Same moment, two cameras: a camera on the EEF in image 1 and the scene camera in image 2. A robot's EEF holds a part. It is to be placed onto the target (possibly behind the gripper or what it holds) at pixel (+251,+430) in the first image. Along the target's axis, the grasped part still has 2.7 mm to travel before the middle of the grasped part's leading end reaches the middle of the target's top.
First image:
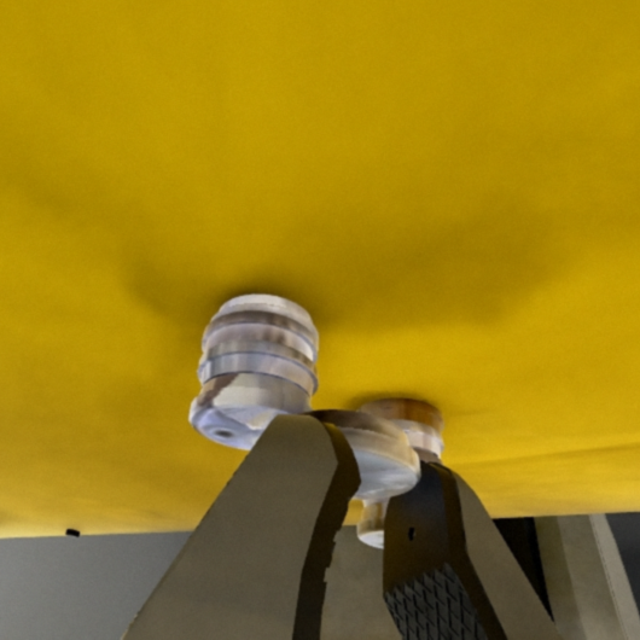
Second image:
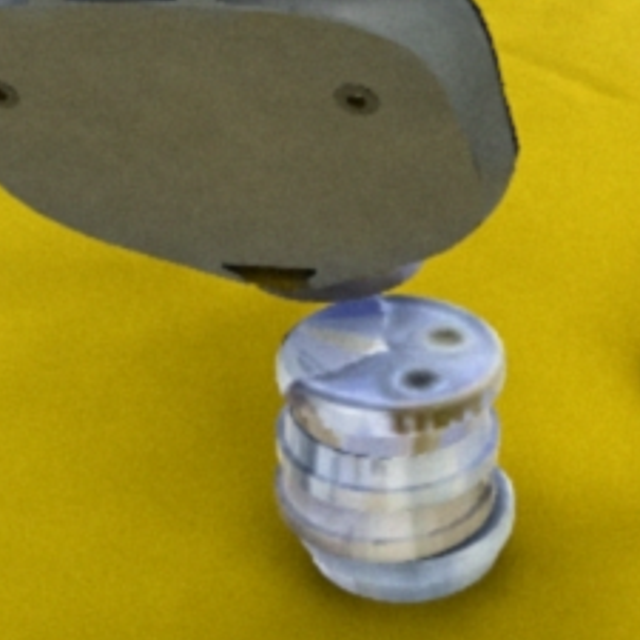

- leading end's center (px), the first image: (341, 438)
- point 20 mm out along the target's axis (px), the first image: (238, 546)
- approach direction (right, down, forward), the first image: [0.11, -0.74, 0.66]
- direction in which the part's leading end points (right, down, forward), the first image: [0.12, -0.72, 0.68]
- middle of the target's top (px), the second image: (390, 348)
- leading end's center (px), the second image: (333, 253)
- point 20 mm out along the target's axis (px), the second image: (386, 191)
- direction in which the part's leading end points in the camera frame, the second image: [0.04, 0.90, 0.43]
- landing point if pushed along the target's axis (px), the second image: (334, 272)
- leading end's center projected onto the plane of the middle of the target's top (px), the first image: (341, 423)

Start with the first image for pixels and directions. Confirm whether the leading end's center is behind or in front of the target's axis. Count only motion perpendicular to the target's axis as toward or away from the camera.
in front

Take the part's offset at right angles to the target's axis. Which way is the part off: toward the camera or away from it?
Toward the camera, 7.8 mm.

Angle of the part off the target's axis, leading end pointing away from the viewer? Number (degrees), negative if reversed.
1

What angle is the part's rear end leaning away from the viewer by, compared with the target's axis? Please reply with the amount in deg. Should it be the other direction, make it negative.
-1

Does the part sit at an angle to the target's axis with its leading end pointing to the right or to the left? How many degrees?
0°
